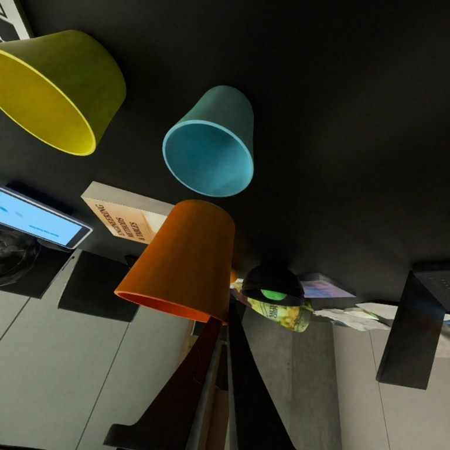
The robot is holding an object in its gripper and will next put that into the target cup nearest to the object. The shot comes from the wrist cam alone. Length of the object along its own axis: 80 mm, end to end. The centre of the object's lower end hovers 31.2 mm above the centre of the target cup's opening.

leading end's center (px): (204, 219)
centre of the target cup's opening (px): (207, 166)
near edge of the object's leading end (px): (211, 201)
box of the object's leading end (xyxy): [176, 198, 233, 235]
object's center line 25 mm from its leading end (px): (196, 242)
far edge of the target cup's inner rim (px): (200, 192)
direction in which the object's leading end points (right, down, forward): [0.22, -0.81, 0.54]
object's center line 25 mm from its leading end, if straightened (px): (197, 242)
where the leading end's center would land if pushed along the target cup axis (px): (212, 193)

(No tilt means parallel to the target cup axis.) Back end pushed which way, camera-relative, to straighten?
Away from the camera.

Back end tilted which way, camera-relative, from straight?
Toward the camera.

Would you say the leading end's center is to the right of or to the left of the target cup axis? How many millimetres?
13 mm right

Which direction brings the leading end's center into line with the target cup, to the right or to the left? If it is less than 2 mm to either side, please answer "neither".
left

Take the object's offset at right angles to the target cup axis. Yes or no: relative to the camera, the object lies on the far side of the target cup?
Yes

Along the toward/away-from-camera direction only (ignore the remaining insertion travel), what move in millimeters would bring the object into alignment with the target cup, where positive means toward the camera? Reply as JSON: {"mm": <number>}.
{"mm": 32}
